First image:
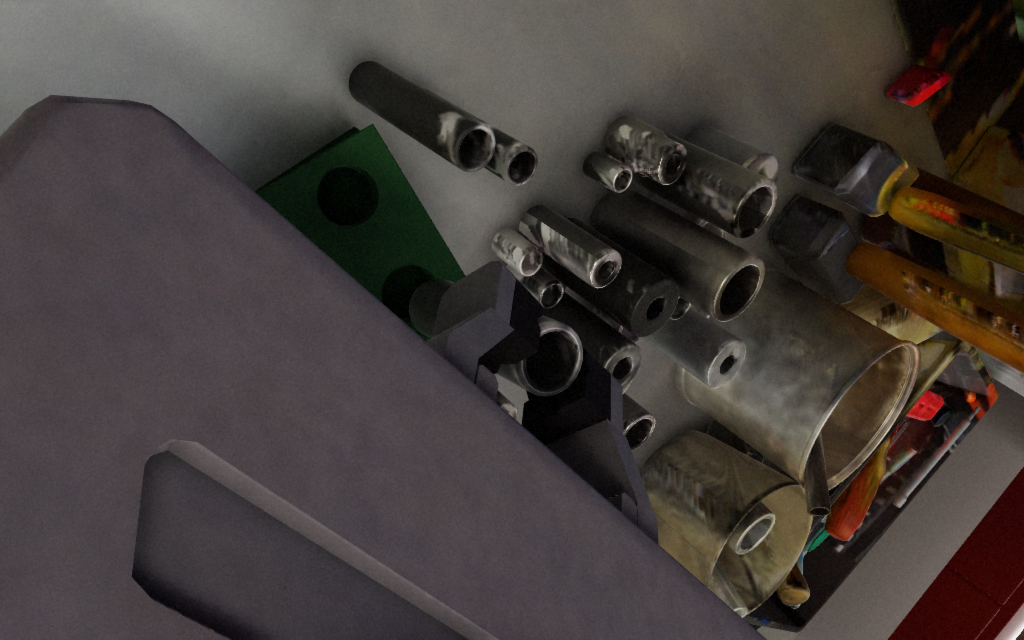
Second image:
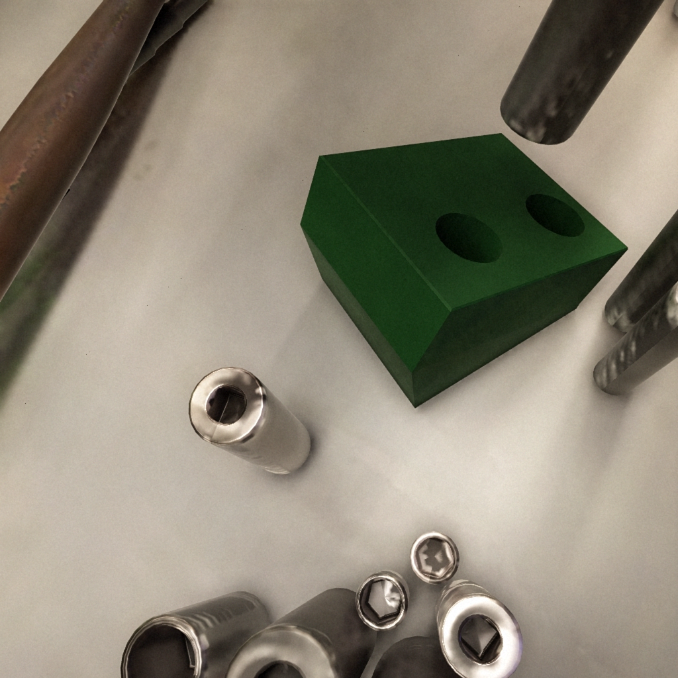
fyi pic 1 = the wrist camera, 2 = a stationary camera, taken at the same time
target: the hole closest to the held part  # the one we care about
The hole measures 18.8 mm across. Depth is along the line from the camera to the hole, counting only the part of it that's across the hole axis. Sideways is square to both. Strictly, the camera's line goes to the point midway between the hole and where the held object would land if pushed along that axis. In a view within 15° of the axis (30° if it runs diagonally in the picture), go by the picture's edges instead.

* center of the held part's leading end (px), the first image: (435, 307)
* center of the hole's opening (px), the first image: (410, 293)
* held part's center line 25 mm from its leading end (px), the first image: (475, 325)
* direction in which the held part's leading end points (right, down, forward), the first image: [-0.49, -0.20, 0.85]
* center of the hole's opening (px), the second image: (469, 237)
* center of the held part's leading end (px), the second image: (535, 119)
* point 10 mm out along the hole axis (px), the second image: (487, 206)
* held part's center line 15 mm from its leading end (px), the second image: (573, 54)
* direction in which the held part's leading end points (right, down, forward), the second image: [-0.18, 0.49, 0.85]
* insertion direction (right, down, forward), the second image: [-0.27, 0.61, 0.74]
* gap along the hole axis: 33.2 mm
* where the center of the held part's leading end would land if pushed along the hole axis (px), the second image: (467, 235)
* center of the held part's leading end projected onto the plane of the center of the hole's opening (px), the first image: (409, 295)

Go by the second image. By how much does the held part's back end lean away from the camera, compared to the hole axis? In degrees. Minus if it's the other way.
-11

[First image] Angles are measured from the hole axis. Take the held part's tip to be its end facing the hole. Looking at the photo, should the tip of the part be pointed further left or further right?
It should be pointed further right.

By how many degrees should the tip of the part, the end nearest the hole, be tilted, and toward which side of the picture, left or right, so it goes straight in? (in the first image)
9° to the right
